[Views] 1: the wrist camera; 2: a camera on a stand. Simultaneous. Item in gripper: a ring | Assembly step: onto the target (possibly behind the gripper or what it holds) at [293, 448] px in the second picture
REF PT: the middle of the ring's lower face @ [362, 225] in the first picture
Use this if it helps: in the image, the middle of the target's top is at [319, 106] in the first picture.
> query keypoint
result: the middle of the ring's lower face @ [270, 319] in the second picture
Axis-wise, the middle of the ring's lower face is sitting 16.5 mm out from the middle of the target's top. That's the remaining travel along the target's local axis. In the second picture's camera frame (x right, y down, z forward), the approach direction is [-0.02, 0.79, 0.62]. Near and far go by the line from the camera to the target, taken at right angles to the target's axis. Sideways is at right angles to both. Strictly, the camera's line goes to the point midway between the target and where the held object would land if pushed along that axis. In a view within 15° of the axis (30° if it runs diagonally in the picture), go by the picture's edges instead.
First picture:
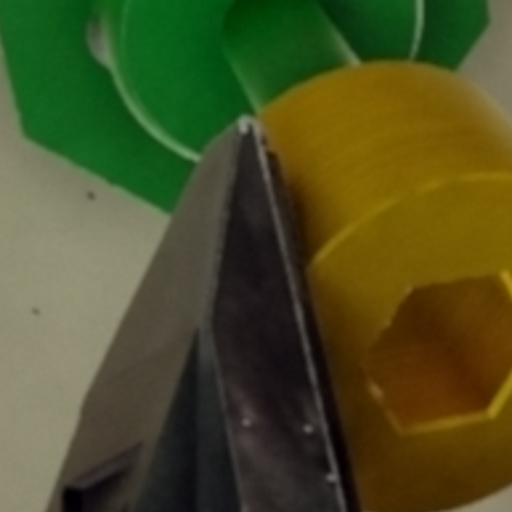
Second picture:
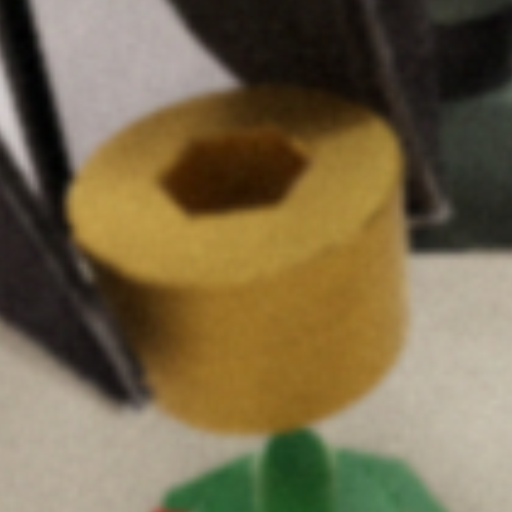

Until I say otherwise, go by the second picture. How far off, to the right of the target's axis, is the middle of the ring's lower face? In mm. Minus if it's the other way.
-1.5
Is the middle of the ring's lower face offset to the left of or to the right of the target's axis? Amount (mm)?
Left, 1.5 mm
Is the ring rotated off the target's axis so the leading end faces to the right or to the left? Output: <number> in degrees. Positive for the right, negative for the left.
+6.2
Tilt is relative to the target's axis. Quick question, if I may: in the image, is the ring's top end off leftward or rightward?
It is off 6.2° leftward.
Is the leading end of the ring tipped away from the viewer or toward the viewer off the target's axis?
Away
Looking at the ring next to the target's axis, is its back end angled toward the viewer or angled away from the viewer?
Toward
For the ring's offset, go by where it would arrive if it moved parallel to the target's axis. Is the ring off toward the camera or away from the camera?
away from the camera
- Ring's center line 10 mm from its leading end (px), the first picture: [413, 298]
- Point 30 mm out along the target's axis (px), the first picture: [428, 283]
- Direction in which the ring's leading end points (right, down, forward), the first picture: [-0.37, -0.42, 0.83]
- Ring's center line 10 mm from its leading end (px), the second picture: [250, 236]
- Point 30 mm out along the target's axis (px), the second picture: [280, 209]
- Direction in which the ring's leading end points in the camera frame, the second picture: [0.09, 0.75, 0.66]
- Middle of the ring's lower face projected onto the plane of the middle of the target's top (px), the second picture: [278, 434]
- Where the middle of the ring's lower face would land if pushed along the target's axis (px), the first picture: [308, 133]
